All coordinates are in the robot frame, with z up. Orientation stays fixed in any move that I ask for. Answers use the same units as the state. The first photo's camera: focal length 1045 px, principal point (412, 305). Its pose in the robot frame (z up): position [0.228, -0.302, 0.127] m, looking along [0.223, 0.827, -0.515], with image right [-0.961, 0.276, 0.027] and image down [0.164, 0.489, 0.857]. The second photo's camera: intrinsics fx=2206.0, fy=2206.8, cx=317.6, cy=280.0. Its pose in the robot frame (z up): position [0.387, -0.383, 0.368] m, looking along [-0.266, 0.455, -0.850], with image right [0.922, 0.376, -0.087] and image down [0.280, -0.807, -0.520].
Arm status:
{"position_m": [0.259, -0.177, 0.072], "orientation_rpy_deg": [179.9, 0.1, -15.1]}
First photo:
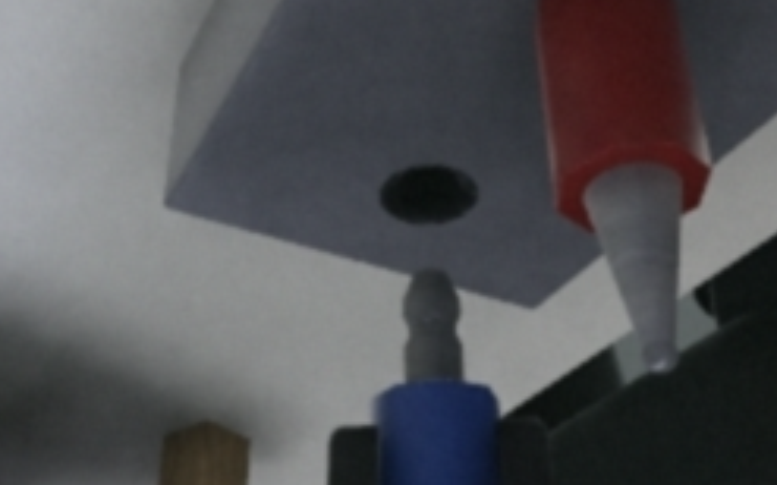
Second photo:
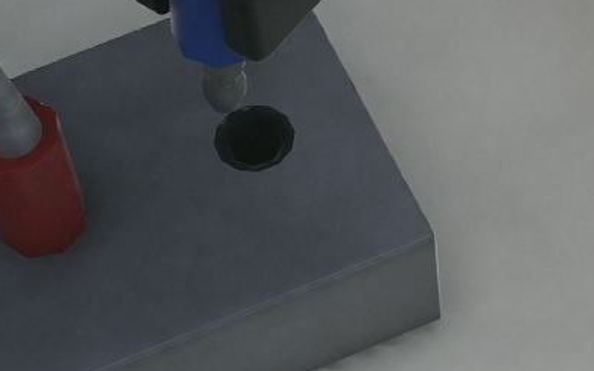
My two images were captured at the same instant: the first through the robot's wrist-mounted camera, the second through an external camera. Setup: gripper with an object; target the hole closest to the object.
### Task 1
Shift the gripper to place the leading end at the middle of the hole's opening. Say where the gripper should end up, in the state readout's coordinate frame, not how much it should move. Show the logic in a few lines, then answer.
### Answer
Now at [0.259, -0.177, 0.072]
Move by [0.001, 0.006, -0.018]
x: 0.259 + 0.001 = 0.260
y: -0.177 + 0.006 = -0.171
z: 0.072 - 0.018 = 0.054
Final answer: [0.260, -0.171, 0.054]
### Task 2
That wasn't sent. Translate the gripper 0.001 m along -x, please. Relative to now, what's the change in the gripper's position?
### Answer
[-0.001, 0.000, 0.000]
